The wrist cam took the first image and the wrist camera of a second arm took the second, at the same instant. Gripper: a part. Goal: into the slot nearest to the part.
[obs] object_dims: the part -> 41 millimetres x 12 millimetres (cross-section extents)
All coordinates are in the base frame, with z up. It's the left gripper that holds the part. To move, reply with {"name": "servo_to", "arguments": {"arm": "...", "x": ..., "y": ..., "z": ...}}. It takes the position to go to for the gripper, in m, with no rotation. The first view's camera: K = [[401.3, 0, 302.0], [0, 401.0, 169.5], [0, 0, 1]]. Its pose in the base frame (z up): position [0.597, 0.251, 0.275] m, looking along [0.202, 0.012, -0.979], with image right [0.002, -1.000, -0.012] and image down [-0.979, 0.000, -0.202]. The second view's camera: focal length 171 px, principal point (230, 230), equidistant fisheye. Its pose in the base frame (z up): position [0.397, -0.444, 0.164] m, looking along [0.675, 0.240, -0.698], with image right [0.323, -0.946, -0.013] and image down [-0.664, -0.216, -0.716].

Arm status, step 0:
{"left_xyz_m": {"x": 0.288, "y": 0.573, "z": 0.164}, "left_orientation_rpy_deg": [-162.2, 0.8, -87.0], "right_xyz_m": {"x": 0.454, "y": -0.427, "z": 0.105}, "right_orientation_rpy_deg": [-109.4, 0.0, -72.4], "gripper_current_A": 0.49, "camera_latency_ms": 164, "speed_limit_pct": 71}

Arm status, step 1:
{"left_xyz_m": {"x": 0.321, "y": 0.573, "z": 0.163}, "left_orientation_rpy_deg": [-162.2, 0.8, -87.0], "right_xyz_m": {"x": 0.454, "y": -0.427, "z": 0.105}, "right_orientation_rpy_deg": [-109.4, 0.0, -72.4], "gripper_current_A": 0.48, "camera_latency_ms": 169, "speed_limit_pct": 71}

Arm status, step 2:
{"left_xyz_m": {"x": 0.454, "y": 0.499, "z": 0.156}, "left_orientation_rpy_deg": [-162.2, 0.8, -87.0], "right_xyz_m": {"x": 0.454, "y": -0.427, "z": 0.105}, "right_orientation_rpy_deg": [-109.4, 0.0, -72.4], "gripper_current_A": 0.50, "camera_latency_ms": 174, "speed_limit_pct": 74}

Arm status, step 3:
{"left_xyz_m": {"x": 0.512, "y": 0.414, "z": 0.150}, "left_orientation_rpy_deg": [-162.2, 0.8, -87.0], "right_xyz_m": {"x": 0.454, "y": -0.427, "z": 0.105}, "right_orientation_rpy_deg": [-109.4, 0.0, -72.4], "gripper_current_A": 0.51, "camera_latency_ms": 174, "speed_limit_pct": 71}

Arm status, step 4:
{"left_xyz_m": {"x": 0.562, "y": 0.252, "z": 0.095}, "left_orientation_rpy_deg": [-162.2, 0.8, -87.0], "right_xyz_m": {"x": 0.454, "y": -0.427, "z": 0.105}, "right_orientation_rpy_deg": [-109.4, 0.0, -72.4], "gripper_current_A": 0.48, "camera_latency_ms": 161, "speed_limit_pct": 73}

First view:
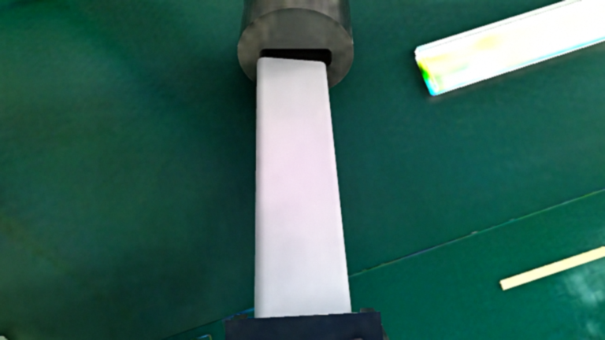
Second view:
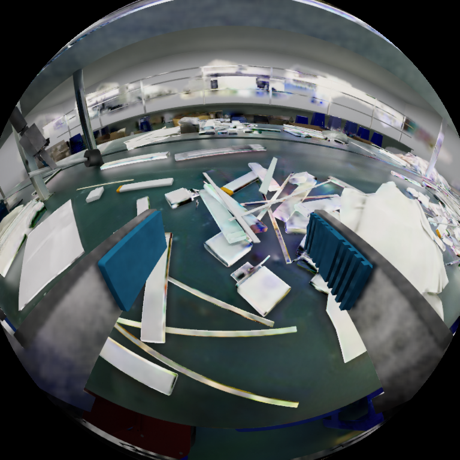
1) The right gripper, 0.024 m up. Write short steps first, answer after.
Now at {"x": 0.454, "y": -0.427, "z": 0.105}
Move by {"x": 0.000, "y": 0.000, "z": 0.024}
x: 0.454 + 0.000 = 0.454
y: -0.427 + 0.000 = -0.427
z: 0.105 + 0.024 = 0.129
Answer: {"name": "servo_to", "arguments": {"arm": "right", "x": 0.454, "y": -0.427, "z": 0.129}}
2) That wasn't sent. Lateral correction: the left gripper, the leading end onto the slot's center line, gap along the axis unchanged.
{"name": "servo_to", "arguments": {"arm": "left", "x": 0.562, "y": 0.250, "z": 0.095}}
